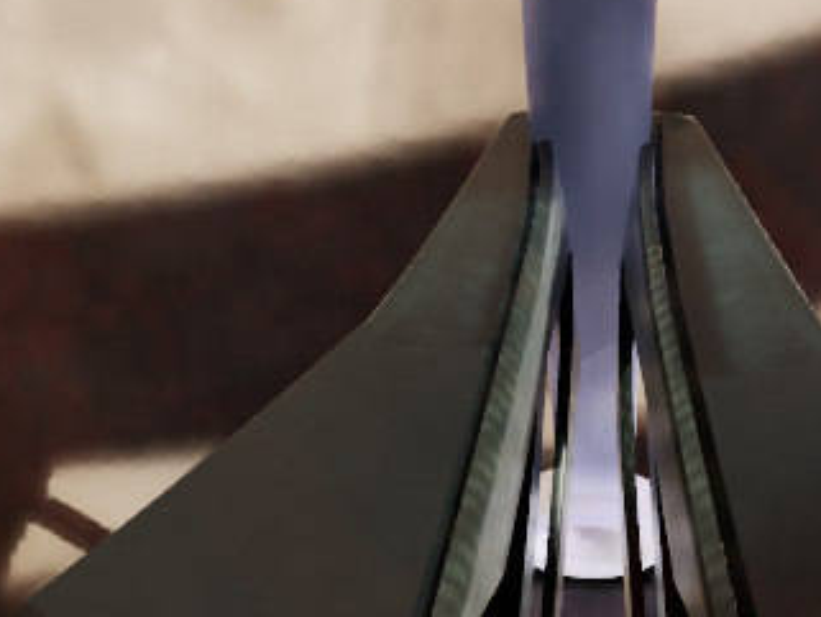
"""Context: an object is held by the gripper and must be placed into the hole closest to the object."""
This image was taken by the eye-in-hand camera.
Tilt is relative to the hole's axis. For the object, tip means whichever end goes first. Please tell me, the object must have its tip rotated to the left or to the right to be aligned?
To the left.
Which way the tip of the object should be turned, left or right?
It should be turned to the left.
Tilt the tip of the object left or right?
Left
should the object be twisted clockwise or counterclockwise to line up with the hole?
counterclockwise
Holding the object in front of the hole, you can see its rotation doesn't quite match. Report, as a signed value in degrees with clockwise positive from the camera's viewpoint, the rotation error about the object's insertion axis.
+3.2 degrees
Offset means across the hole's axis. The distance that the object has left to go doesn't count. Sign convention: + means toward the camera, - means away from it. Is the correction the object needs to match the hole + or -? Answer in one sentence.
The correction is -.
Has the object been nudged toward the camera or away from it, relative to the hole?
Toward it
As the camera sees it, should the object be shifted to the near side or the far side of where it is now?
the far side
